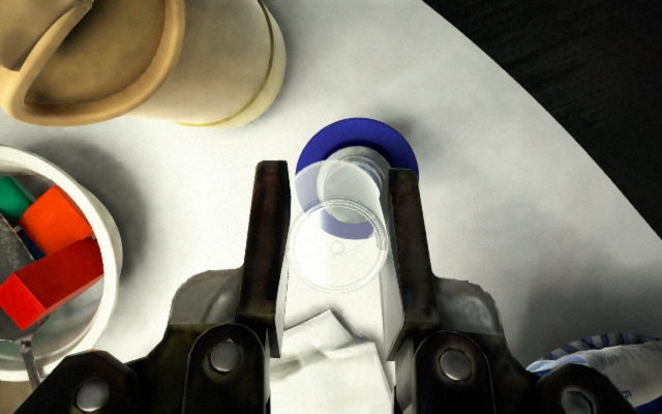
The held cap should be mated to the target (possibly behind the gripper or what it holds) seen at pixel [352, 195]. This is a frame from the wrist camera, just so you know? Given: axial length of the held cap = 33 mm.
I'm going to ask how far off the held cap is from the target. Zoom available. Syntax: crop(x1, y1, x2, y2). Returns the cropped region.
crop(220, 100, 400, 280)
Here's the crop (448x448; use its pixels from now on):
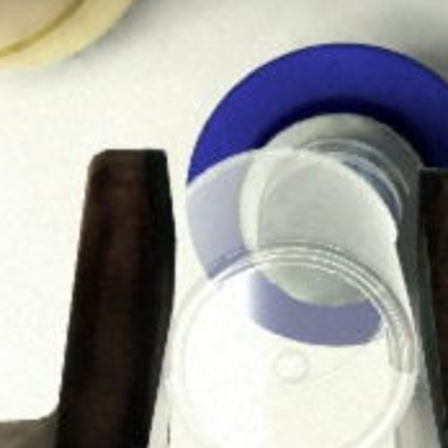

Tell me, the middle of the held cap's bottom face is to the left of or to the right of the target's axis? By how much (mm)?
left, 5.4 mm

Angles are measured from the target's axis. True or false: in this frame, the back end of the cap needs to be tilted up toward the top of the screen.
True

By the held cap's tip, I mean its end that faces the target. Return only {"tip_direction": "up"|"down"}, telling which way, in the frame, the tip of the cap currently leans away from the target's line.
{"tip_direction": "up"}

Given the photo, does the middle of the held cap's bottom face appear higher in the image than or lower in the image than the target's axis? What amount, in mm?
lower, 2.9 mm

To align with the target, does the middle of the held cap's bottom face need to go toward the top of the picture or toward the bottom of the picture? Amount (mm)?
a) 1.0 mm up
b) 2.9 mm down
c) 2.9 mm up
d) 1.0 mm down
c

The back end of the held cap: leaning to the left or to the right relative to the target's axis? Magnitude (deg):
right, 6 degrees

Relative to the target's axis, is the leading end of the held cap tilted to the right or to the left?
left

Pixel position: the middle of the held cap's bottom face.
[278, 271]

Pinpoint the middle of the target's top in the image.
[330, 235]

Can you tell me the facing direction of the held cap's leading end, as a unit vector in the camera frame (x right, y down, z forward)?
[-0.03, -0.23, 0.97]

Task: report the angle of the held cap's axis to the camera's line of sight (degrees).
14 degrees

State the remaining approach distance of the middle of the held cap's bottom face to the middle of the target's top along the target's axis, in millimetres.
Unclear from nearly end-on: about 7 to 21 mm. A side view would settle it.

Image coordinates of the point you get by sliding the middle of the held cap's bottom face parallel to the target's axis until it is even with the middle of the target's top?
[284, 259]

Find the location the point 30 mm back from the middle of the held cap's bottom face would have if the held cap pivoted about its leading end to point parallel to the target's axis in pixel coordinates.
[254, 325]
